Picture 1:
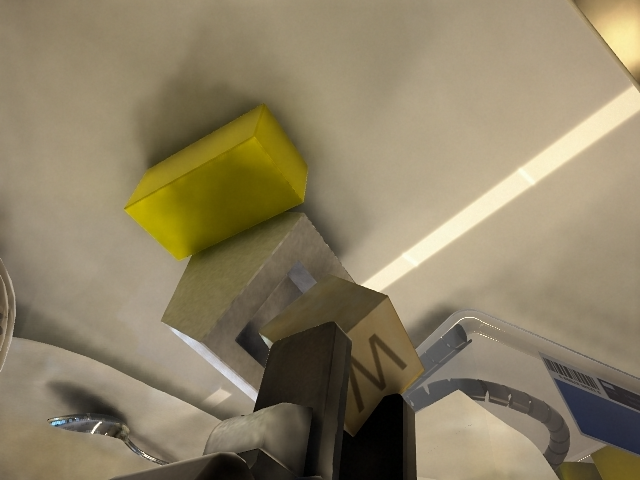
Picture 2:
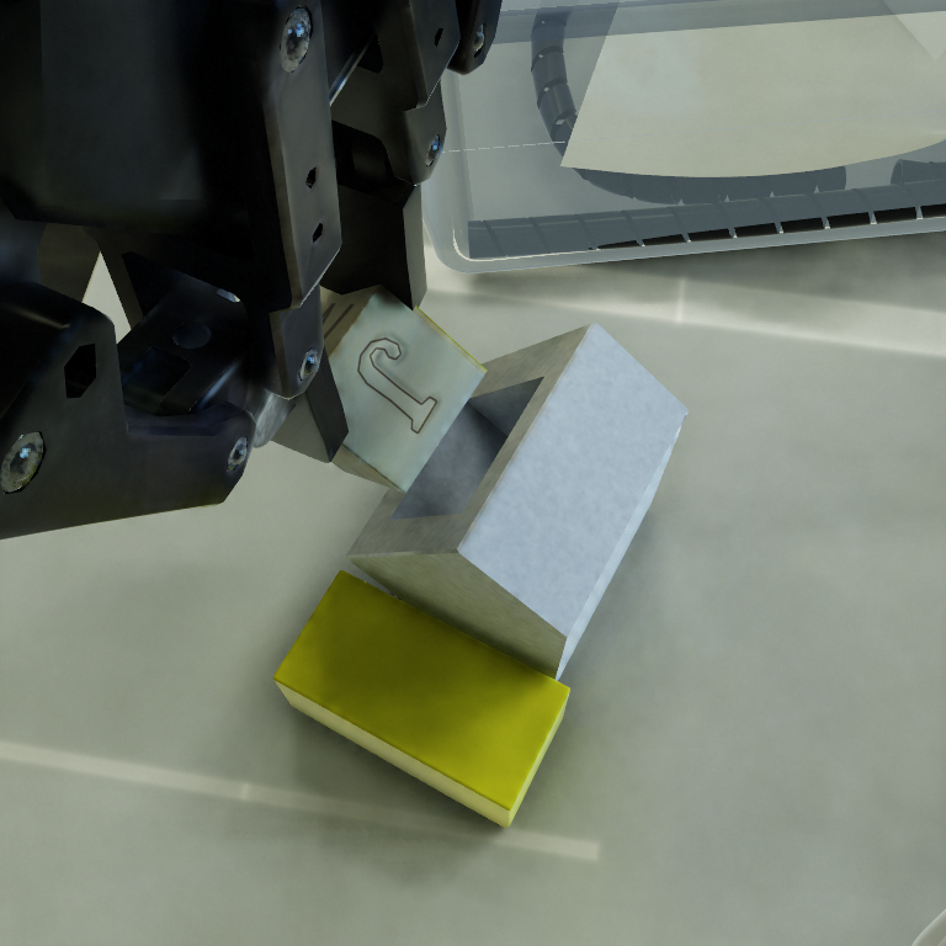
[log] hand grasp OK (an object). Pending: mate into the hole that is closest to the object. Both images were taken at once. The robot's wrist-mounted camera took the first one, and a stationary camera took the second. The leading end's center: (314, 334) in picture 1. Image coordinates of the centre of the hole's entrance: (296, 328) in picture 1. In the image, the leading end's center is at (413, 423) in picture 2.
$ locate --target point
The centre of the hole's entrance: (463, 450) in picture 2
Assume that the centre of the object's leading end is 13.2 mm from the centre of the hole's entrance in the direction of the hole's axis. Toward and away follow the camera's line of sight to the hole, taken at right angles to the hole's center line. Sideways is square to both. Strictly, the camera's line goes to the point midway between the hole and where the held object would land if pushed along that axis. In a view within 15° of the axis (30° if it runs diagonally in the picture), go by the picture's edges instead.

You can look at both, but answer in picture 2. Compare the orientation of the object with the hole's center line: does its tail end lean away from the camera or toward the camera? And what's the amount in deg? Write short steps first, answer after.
If it were straight, the object would be seen about 74° from end-on
It's seen about 64° from end-on
Its tail end leans 74 - 64 = 10° toward the camera, so its leading end points away from the camera
So: toward, 10°
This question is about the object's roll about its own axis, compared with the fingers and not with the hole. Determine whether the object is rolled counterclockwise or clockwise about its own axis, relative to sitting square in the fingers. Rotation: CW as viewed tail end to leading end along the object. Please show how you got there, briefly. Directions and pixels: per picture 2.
Across its leading end, its midline runs from (372, 483) to (452, 365)
Square in the fingers, that would run from (379, 484) to (445, 366)
So it's rolled about 10° clockwise
So: clockwise
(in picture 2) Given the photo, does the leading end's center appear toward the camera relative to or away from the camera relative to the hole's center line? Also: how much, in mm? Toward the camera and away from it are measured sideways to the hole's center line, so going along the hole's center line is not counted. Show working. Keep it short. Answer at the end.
Picture 2: leading end at (413, 423), hole at (463, 450)
Picture 1: leading end at (314, 334), hole at (296, 328)
Let g be the gap along the axis, d the offset away from picture 2's camera, and s the offset downward in picture 2
s ≈ 2.4 mm
In picture 2 it looks 11.9 mm out along the axis: 0.95 g + 0.33 d = 11.9
In picture 1 it looks -0.2 mm across the axis (down is positive): -0.73 d - 0.69 s = -0.2
Solving: g = 13.2 mm, d = -2.0 mm
So: toward, 2.0 mm
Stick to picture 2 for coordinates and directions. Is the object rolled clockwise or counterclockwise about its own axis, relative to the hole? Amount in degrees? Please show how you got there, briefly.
Across its leading end, its midline runs from (372, 483) to (452, 365)
Matched to the hole, that would run from (378, 484) to (446, 365)
So it's rolled about 9° clockwise
So: clockwise, 9°
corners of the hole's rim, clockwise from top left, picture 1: (297, 258), (346, 319), (294, 396), (234, 340)
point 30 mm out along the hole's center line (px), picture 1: (357, 351)
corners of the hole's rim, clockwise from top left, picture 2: (465, 399), (546, 374), (462, 512), (387, 521)
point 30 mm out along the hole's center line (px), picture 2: (358, 362)
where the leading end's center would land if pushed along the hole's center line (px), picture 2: (458, 461)
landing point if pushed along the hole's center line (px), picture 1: (290, 325)
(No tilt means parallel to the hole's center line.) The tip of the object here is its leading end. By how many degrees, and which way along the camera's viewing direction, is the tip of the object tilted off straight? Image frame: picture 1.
7° away from the camera
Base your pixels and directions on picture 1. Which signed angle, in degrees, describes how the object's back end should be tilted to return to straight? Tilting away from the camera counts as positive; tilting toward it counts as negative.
+7°
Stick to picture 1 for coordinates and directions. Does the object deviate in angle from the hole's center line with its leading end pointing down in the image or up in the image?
up
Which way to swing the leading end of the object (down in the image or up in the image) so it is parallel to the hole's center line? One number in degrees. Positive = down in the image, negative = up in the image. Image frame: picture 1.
+8
